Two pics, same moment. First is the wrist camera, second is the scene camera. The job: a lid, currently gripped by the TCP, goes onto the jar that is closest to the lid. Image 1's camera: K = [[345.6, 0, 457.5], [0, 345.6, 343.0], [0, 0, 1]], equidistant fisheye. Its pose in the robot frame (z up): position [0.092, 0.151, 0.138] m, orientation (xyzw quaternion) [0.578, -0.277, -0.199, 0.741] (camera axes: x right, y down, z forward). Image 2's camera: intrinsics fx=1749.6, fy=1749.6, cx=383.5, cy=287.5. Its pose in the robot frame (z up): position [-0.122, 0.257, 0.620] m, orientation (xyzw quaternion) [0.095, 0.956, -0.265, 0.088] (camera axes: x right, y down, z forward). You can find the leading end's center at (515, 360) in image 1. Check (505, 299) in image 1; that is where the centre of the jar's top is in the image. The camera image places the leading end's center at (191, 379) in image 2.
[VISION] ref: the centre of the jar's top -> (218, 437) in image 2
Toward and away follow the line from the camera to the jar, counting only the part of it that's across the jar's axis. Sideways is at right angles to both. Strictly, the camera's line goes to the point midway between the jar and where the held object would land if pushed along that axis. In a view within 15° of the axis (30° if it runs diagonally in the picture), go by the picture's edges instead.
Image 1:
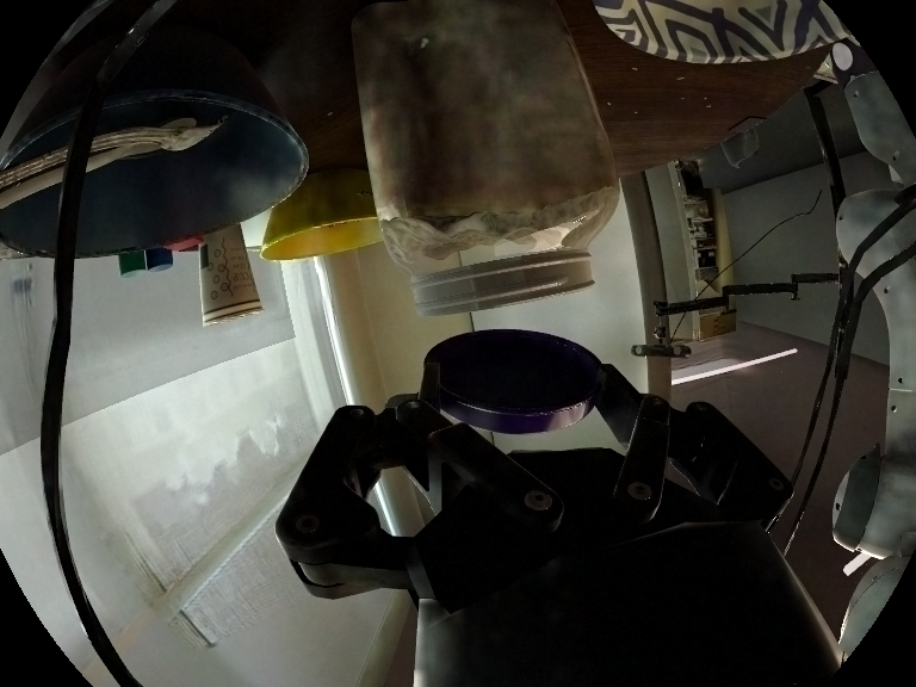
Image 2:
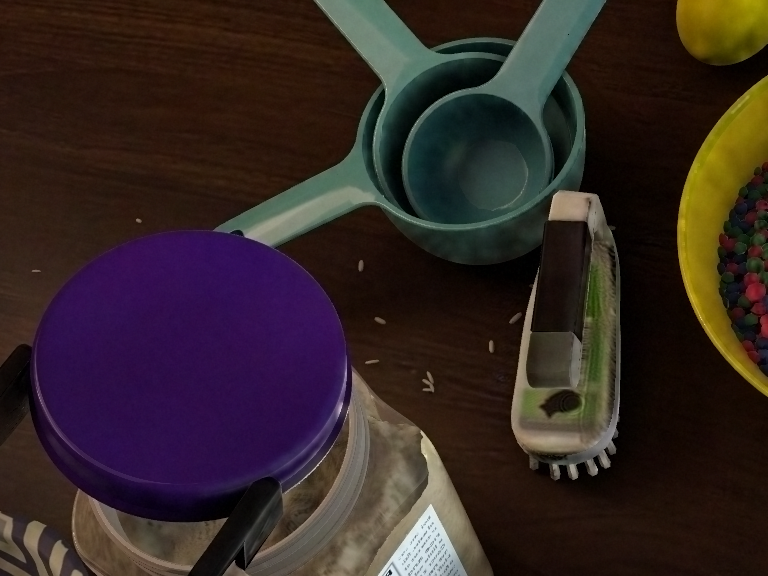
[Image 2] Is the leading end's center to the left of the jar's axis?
no
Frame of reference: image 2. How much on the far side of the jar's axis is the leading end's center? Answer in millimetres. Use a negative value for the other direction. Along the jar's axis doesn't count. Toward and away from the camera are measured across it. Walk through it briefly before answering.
Image 2: leading end at (191, 379), jar at (218, 437)
Image 1: leading end at (515, 360), jar at (505, 299)
Let g be the gap along the axis, d the offset away from image 2's camera, and s the offset to the right in image 2
s ≈ 3.4 mm
In image 2 it looks 18.6 mm out along the axis: 0.51 g + 0.86 d - 0.01 s = 18.6
In image 1 it looks 31.7 mm out along the axis: 1.0 g - 0.04 d - 0.07 s = 31.7
Solving: g = 32.0 mm, d = 2.7 mm
Answer: 2.7
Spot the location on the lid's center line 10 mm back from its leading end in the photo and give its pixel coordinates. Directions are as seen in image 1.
(514, 377)
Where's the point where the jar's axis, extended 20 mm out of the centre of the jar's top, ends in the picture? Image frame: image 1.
(511, 339)
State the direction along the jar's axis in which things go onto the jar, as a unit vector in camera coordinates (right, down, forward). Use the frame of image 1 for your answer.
[-0.18, -0.97, -0.18]
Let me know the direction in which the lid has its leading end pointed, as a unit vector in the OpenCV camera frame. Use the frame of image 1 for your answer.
[0.00, -0.92, -0.38]
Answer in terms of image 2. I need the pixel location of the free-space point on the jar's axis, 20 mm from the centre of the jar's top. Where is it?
(198, 410)
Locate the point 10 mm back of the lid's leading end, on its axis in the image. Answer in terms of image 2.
(189, 361)
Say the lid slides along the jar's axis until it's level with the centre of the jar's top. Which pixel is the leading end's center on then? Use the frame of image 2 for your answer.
(223, 425)
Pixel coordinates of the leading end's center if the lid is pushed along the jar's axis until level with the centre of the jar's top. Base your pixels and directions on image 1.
(505, 298)
